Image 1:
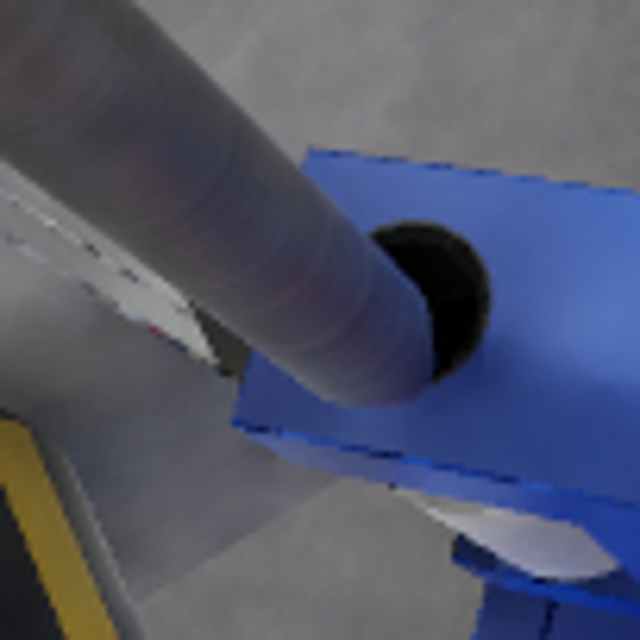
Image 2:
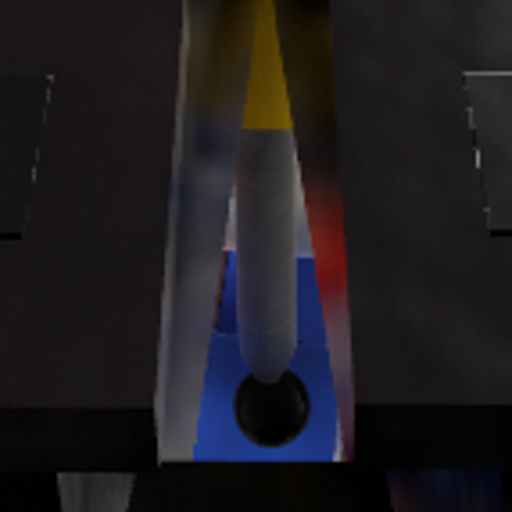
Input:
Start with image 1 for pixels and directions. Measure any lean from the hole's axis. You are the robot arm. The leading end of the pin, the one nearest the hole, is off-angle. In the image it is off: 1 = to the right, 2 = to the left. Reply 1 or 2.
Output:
1
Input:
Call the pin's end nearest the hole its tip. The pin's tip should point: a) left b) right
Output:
a
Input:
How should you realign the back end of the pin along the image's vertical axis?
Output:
Tilt it down
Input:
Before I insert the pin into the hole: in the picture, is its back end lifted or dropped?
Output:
Lifted
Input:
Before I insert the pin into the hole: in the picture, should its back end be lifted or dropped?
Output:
Dropped
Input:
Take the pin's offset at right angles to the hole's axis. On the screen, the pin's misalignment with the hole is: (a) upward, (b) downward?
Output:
(b) downward
